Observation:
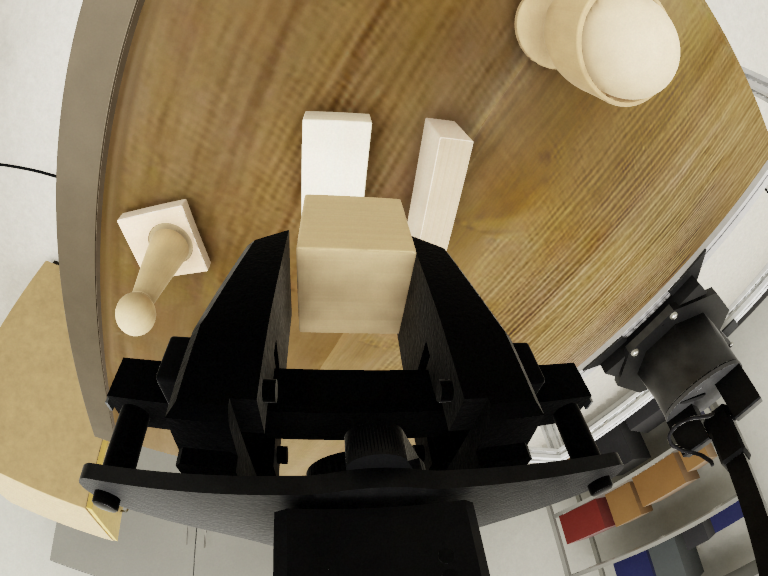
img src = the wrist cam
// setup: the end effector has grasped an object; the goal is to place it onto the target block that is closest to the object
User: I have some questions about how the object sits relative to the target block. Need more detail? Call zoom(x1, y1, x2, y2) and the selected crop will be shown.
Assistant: zoom(220, 20, 560, 360)
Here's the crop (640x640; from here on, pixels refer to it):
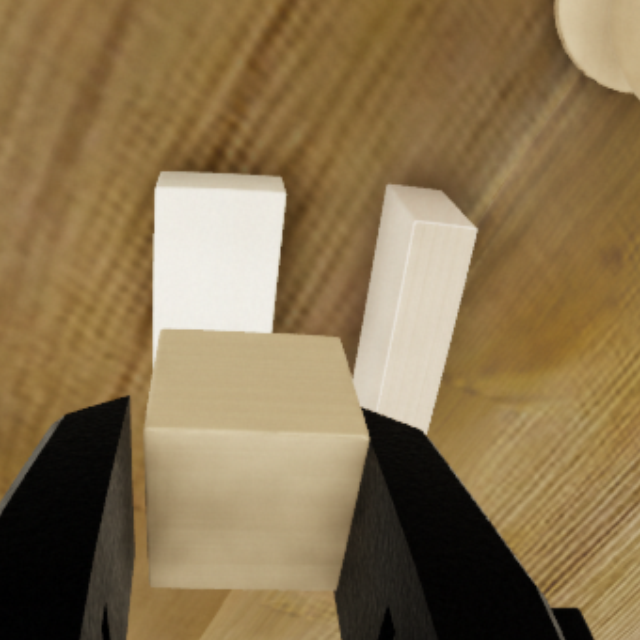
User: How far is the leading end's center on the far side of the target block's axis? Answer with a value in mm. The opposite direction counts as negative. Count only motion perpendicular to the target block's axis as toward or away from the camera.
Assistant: -11.3
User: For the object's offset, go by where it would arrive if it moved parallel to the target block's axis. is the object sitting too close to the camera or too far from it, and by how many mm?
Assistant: too close to the camera, 11.3 mm
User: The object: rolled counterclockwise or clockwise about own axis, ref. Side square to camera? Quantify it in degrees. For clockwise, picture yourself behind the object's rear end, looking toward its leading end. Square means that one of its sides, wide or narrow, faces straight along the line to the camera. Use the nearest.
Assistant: Clockwise, 6°
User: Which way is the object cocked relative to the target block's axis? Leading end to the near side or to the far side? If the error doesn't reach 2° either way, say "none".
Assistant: none
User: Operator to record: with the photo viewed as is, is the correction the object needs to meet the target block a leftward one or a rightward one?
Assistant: Leftward
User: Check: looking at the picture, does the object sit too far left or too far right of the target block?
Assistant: Too far right
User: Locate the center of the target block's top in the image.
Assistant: [213, 305]
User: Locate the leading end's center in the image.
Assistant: [244, 406]
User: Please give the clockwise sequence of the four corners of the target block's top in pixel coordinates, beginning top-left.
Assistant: [154, 186], [287, 192], [265, 408], [153, 405]
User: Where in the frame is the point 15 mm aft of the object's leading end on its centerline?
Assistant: [247, 461]
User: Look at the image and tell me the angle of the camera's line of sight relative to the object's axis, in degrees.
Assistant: 33°
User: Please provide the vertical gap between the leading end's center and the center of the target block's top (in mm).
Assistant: 62.2 mm
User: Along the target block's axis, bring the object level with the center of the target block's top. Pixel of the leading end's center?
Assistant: [236, 262]
